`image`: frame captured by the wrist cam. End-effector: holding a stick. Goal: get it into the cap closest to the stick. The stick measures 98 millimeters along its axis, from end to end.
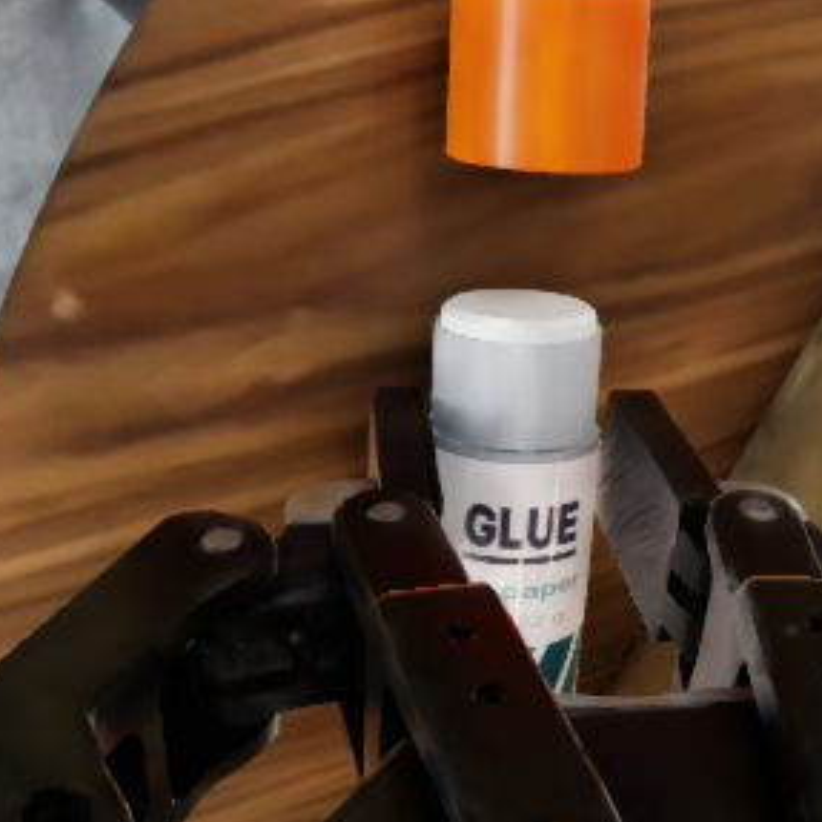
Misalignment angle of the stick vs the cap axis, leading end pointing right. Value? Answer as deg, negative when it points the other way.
-1
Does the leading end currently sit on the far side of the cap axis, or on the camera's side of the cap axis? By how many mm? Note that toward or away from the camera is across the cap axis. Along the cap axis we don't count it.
Hard to tell from this view: somewhere between 3.0 mm to the camera's side and 11.0 mm to the far side. I'd look again from closer, or from another side.
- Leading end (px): (519, 302)
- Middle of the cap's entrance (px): (544, 158)
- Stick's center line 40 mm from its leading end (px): (504, 555)
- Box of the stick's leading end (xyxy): [442, 286, 597, 320]
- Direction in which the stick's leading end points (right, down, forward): [0.01, -0.96, -0.29]
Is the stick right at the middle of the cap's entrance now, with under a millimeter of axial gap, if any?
No
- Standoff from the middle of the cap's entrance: 21.2 mm
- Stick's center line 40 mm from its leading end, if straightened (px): (502, 550)
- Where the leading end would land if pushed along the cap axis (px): (527, 156)
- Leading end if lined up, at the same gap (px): (535, 305)
